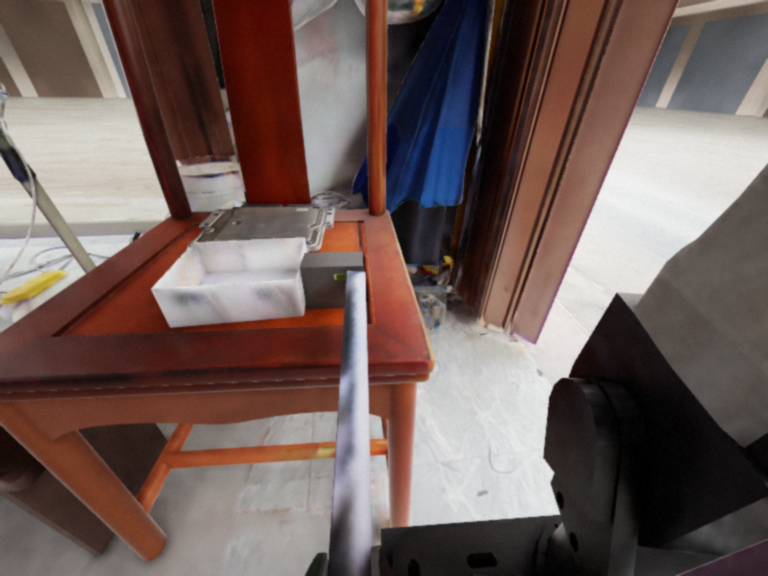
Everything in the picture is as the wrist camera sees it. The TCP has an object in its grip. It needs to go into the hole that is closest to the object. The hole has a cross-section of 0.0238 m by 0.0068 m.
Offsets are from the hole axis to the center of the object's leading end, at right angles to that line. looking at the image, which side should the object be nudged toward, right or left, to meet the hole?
left
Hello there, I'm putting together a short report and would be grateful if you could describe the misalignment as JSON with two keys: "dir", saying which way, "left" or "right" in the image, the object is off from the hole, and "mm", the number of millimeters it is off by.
{"dir": "right", "mm": 10.2}
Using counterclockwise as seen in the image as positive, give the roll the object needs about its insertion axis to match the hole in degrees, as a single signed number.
6
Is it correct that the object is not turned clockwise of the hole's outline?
No
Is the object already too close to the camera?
Yes
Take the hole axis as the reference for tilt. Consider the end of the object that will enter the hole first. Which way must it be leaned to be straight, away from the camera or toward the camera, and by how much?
Away from the camera, 2°
